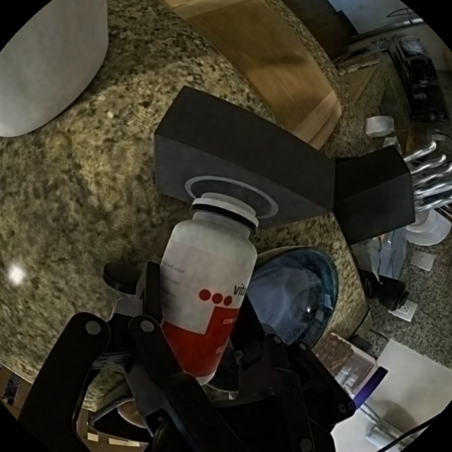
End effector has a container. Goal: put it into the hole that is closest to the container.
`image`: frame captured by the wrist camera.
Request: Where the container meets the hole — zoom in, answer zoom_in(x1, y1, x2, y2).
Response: zoom_in(120, 120, 390, 390)
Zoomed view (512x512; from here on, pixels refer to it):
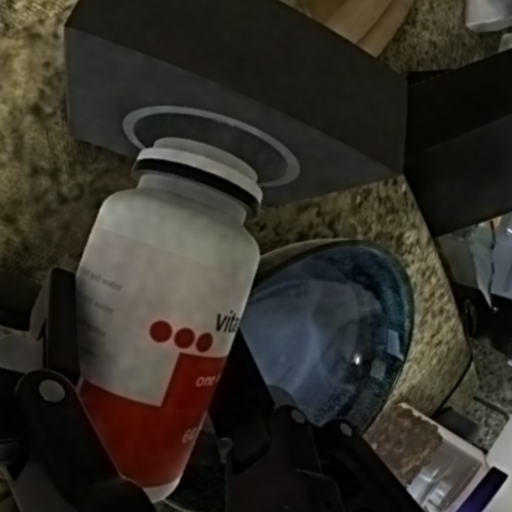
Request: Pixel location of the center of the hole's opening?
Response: (209, 153)
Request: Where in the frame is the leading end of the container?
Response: (205, 163)
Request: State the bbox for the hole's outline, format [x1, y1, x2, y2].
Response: [133, 112, 288, 183]
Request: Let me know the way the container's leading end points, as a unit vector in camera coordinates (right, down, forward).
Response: [0.32, -0.93, 0.20]
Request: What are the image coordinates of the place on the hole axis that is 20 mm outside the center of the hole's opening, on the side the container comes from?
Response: (192, 210)
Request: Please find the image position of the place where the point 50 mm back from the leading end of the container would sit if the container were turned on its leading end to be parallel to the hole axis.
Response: (159, 320)
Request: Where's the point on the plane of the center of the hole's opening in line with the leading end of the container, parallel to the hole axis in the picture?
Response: (209, 148)
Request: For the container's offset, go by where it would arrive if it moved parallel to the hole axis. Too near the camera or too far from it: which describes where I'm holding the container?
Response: Too near the camera.
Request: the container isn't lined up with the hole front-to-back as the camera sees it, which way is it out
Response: forward, toward the camera
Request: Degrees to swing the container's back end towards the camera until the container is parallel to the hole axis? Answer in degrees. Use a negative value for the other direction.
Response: 1.0
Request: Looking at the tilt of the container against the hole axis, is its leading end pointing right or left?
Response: right
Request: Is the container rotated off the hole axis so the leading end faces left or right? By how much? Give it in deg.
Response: right, 3.1°
